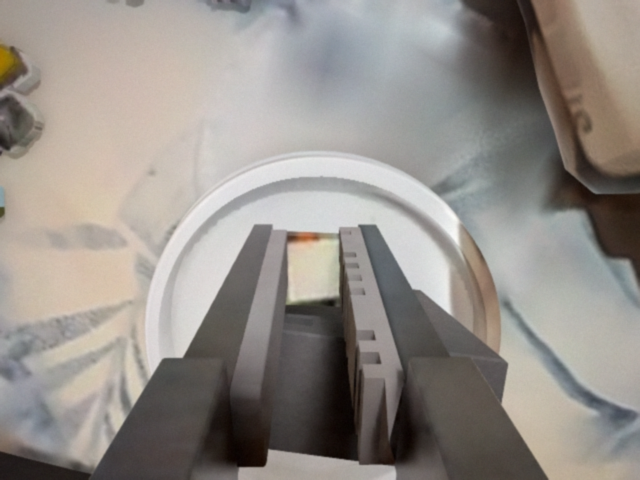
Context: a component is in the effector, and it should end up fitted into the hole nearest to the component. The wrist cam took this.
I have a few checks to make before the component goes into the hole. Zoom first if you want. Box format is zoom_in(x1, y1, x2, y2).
zoom_in(200, 160, 400, 360)
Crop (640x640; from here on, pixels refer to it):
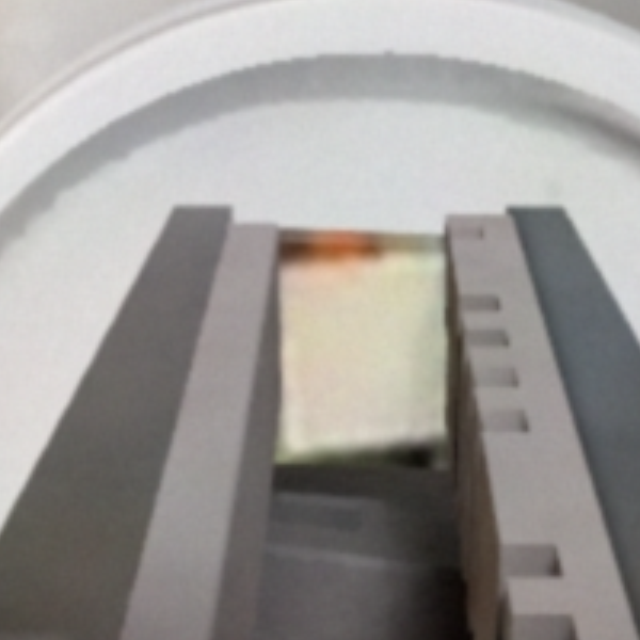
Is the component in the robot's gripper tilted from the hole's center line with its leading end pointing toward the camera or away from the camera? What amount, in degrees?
Away, 9°
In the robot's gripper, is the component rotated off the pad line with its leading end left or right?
Left
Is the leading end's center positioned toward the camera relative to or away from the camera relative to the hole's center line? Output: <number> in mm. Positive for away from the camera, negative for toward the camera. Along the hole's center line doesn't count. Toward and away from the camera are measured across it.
2.6
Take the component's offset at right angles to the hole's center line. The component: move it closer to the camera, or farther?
Closer
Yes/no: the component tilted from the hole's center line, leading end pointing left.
No
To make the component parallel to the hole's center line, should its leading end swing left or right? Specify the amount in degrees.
Left, 5°
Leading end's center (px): (363, 454)
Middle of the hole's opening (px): (260, 508)
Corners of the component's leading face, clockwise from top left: (273, 439), (452, 445), (456, 469), (269, 462)
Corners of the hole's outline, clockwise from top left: (168, 485), (361, 511), (359, 532), (154, 504)
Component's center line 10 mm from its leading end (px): (370, 304)
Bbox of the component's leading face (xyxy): [269, 439, 456, 469]
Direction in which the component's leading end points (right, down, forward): [-0.05, 0.97, 0.23]
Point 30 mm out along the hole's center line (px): (322, 25)
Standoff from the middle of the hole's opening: 3.6 mm
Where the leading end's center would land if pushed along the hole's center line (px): (355, 508)
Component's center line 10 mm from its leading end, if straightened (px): (383, 300)
